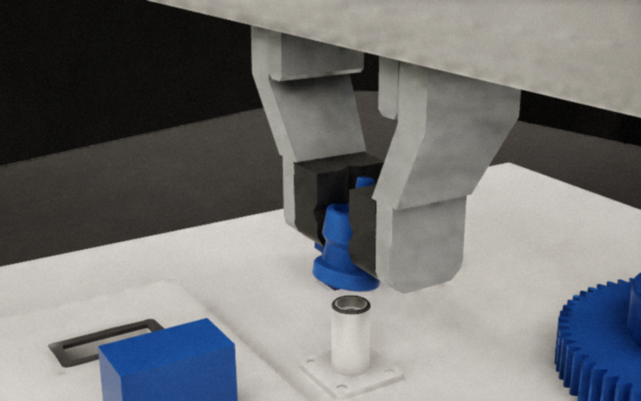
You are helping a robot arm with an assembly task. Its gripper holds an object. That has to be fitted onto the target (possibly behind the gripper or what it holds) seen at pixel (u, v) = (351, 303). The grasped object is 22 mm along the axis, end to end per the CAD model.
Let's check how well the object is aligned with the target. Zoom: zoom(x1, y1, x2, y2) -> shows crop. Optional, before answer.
zoom(270, 140, 480, 350)
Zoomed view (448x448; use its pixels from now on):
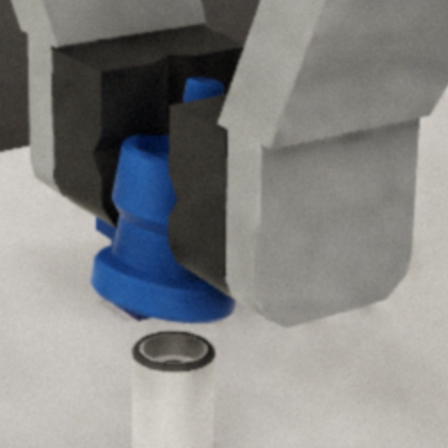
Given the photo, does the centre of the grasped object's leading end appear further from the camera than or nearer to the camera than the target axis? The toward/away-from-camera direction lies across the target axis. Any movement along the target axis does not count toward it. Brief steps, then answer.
Bottom at (161, 298), target at (173, 348)
Gap along the axis ≈ 5.9 mm
Pushed straight on, it lands at (161, 352)
Its miss has a component of 4.9 px nearer to the camera
Scale that way ≈ 4.43 px/mm
Offset = 4.9 / 4.43 = 1.1 mm
So: nearer
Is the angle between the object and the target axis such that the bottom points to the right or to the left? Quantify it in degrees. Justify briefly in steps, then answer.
Bottom at (161, 298)
20 mm back along its center line: (201, 103)
If it were straight, that would be at (162, 107)
The difference has a component of 38.5 px to the right
At about 10.39 px/mm, that's 38.5 / 10.39 = 3.7 mm
Its rear end leans asin(3.7 / 20) = 11° that way, so its bottom points to the left
So: left, 11 degrees
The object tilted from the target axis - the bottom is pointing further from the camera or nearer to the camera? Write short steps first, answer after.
If it were straight, the object would be seen about 65° from end-on
It's seen about 73° from end-on
Its rear end leans 73 - 65 = 8° further from the camera, so its bottom points nearer to the camera
So: nearer
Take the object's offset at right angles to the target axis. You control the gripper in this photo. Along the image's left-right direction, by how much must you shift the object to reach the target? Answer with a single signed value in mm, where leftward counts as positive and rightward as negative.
-1.3 mm
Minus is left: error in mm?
-1.3 mm
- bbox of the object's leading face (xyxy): [89, 274, 233, 325]
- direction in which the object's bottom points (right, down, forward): [-0.19, 0.96, 0.21]
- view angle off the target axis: 64 degrees
